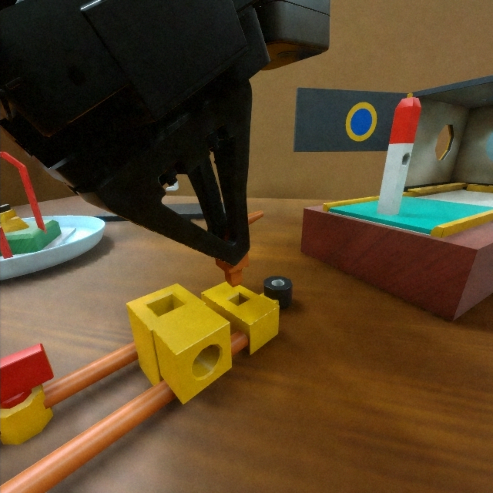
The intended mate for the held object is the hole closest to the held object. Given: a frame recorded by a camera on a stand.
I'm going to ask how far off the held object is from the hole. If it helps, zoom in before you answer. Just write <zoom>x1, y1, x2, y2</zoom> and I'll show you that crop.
<zoom>180, 250, 280, 350</zoom>
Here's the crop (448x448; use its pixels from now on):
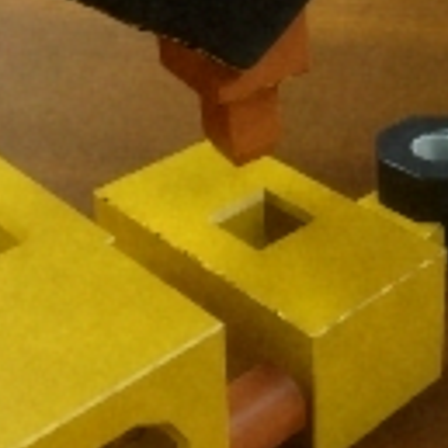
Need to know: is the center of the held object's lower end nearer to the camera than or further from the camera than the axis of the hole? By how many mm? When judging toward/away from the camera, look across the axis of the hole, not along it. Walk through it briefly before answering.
Leading end at (244,152), hole at (261,218)
Gap along the axis ≈ 6.1 mm
Pushed straight in, it lands at (246,191)
Its miss has a component of 27.3 px further from the camera
Scale that way ≈ 3.98 px/mm
Offset = 27.3 / 3.98 = 6.9 mm
=> 6.9 mm further
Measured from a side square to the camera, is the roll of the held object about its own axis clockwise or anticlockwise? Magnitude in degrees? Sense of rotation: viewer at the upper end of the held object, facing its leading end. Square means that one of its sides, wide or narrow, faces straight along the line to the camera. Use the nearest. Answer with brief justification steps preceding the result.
Across its leading end, its midline runs from (223,162) to (265,144)
Square to the camera, that would run from (220,155) to (269,150)
So it's rolled about 28° anticlockwise
=> 28° anticlockwise
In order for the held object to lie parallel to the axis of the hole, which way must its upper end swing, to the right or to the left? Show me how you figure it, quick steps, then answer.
Leading end at (244,152)
10 mm back along its center line: (237,89)
If it were straight, that would be at (242,87)
The difference has a component of 4.9 px to the left
At about 7.49 px/mm, that's 4.9 / 7.49 = 0.7 mm
Its upper end leans asin(0.7 / 10) = 4° that way, so its leading end points to the right
=> right
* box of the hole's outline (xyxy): [210, 191, 312, 247]
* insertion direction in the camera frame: [0.01, 0.94, 0.35]
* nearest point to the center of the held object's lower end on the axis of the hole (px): (260,178)
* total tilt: 5°
